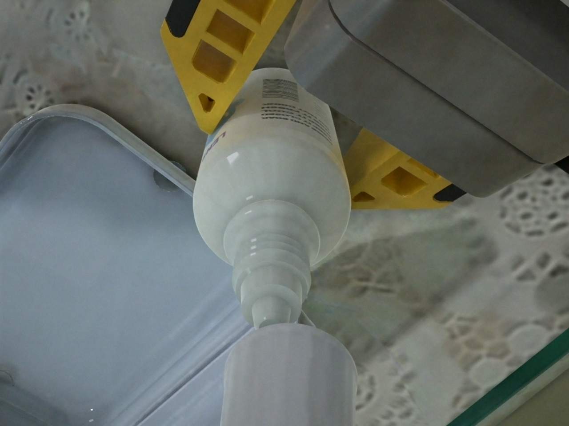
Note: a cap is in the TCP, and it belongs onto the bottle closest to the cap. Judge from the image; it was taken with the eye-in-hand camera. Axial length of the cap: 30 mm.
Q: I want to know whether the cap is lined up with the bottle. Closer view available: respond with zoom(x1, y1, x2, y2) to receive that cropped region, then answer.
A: zoom(210, 246, 390, 426)
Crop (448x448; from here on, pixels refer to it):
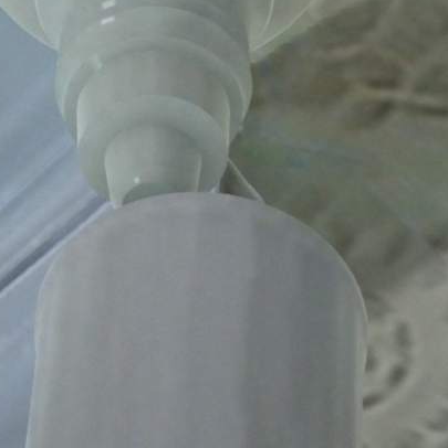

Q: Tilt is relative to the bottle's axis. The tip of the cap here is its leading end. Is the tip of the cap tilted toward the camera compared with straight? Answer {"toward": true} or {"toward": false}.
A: {"toward": false}

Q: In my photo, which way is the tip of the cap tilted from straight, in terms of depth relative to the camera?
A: Away from the camera

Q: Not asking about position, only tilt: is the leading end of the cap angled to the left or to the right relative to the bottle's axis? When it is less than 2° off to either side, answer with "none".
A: right

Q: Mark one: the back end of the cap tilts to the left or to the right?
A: left

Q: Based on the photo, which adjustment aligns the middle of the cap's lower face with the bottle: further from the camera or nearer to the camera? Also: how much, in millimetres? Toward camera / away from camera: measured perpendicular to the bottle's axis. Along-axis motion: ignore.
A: nearer, 2 mm

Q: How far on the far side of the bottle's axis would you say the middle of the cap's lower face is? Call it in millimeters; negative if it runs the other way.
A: 2

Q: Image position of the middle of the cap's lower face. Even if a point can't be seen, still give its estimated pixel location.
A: (201, 326)

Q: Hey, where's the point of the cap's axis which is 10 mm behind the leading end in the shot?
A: (195, 421)

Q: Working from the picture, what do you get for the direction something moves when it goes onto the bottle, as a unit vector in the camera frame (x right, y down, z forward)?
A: [0.00, -0.49, 0.87]

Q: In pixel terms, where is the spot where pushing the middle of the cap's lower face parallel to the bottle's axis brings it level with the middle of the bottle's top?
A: (199, 224)

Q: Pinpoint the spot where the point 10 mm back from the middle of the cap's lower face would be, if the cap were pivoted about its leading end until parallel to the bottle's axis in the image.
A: (202, 433)

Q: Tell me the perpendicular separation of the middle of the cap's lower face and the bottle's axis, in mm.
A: 4 mm
